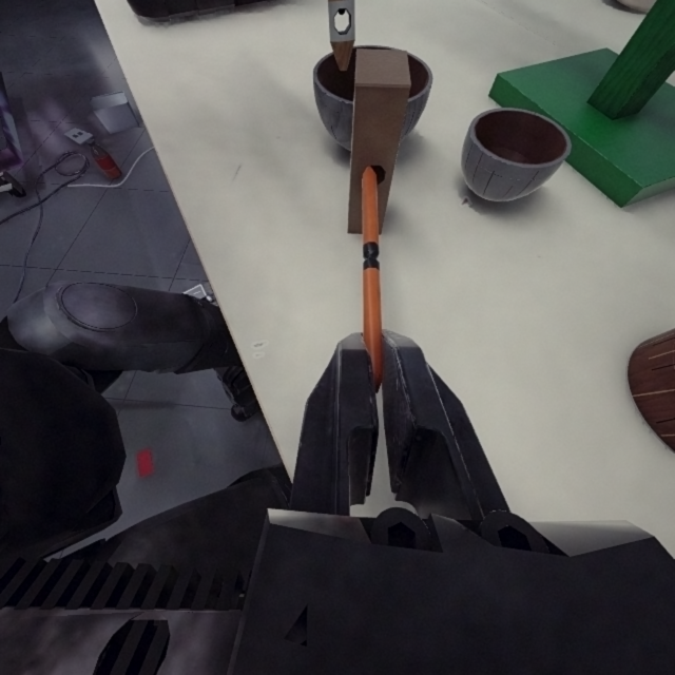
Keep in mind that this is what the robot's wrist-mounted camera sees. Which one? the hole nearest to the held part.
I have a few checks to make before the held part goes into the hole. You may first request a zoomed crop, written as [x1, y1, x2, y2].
[330, 130, 440, 240]
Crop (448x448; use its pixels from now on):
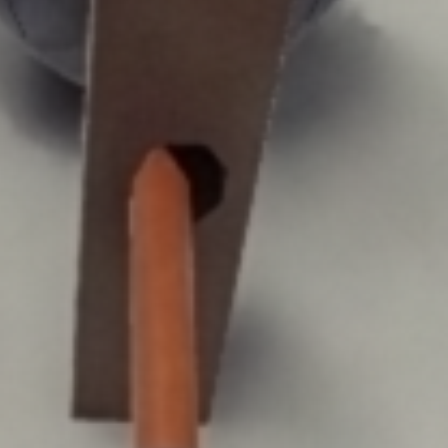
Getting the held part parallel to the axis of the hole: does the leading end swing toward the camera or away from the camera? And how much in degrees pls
Away, 1°
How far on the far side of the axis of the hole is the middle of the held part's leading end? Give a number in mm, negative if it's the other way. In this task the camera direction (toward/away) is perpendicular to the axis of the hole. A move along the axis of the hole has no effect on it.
-5.6
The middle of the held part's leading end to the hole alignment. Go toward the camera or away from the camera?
Away
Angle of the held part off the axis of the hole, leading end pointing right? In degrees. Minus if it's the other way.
0
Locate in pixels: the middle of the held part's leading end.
[159, 158]
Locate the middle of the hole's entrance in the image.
[181, 185]
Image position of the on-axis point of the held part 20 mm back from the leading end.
[161, 277]
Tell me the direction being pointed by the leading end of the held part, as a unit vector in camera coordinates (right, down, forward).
[0.03, -0.92, 0.40]
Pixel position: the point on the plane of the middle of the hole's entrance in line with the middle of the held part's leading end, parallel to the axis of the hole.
[159, 144]
